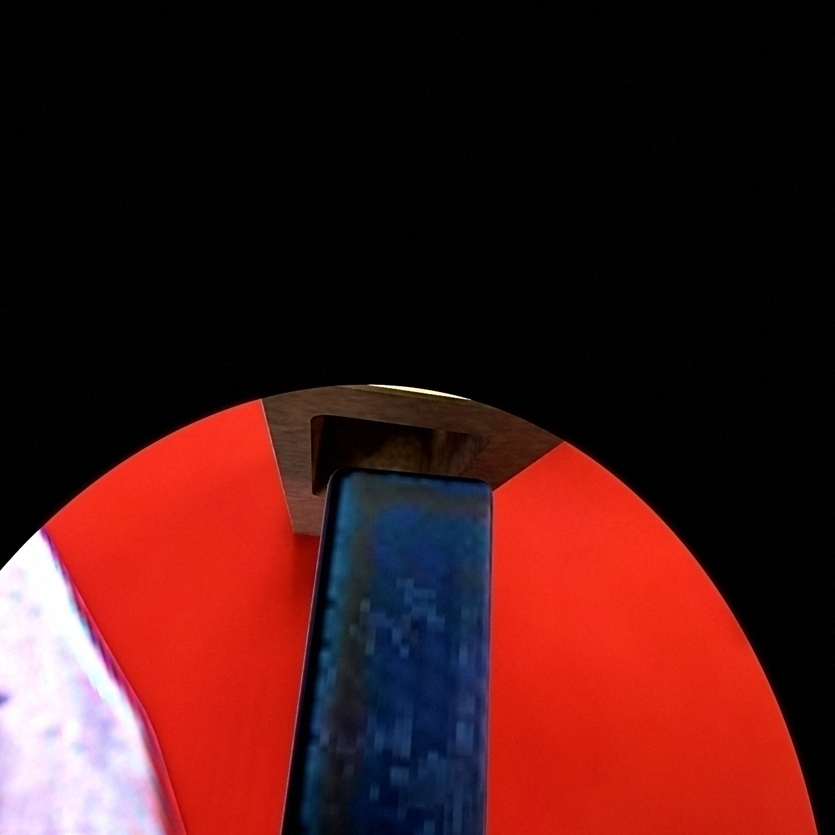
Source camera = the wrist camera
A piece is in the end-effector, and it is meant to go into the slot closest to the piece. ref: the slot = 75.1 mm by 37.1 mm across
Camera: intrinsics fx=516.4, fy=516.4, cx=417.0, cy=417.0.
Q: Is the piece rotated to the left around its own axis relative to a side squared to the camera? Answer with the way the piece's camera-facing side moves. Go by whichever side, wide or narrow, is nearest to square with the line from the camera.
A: No
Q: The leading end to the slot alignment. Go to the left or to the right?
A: Left
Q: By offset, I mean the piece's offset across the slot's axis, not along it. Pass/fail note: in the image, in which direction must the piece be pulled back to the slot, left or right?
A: Left
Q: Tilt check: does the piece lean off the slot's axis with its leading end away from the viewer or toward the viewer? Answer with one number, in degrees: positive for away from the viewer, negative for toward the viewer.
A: -1
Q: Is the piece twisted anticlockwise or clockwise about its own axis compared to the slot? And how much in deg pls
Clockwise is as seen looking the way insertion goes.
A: Anticlockwise, 5°
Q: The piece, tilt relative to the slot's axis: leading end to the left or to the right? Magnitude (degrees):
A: 0°
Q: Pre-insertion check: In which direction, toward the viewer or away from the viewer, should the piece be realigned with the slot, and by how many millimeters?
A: Toward the viewer, 3.1 mm
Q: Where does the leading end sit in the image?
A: (402, 502)
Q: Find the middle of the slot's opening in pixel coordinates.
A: (382, 473)
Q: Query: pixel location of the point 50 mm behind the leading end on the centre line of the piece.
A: (385, 717)
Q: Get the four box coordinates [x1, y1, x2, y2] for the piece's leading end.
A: [334, 461, 492, 527]
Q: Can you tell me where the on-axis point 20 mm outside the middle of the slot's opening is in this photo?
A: (374, 551)
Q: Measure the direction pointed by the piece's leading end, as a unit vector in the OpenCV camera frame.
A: [0.07, -0.93, 0.35]
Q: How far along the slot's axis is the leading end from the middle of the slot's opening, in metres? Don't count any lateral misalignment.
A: 0.0065 m
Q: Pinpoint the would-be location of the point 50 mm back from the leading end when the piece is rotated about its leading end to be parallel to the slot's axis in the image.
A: (384, 717)
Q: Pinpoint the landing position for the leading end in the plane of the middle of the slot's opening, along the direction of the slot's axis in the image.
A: (404, 478)
